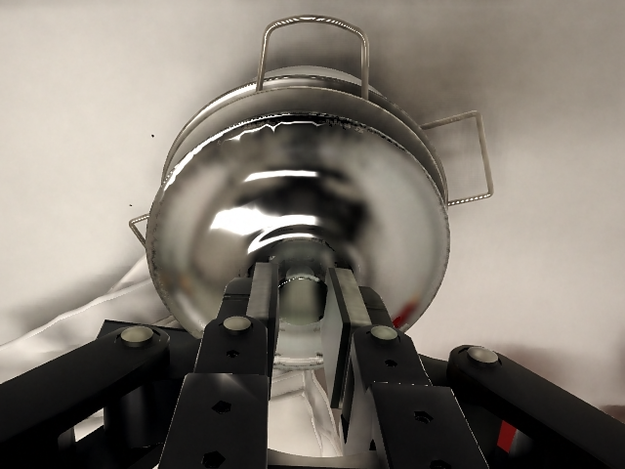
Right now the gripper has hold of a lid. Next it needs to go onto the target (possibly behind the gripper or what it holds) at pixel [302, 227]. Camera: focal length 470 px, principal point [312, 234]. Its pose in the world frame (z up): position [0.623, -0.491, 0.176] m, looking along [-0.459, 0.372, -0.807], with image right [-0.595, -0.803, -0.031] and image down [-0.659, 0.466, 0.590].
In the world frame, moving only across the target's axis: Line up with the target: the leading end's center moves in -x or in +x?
+x
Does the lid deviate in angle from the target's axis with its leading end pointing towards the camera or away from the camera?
away
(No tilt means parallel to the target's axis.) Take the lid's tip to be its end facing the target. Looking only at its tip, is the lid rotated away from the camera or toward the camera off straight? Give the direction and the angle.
Away from the camera, 6°
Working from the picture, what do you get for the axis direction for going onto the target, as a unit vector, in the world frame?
[0.00, 0.00, -1.00]
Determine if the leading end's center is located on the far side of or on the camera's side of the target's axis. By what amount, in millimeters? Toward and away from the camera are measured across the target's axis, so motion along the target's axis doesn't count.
far side, 1.4 mm
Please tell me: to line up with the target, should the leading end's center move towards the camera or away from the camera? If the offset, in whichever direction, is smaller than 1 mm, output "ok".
towards
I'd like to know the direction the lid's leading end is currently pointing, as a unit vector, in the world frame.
[-0.04, 0.12, -0.99]
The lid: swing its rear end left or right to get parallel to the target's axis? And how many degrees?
left, 3°
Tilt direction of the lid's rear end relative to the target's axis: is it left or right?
right
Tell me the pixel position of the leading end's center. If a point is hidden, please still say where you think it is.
[299, 261]
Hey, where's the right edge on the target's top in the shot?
[443, 239]
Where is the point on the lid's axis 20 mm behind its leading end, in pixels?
[300, 299]
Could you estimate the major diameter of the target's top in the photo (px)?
286 px
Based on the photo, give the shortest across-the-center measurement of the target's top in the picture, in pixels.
237 px
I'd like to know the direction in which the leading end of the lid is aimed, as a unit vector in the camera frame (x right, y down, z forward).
[-0.04, -0.50, 0.86]
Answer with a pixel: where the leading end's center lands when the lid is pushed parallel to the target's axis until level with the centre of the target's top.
[302, 231]
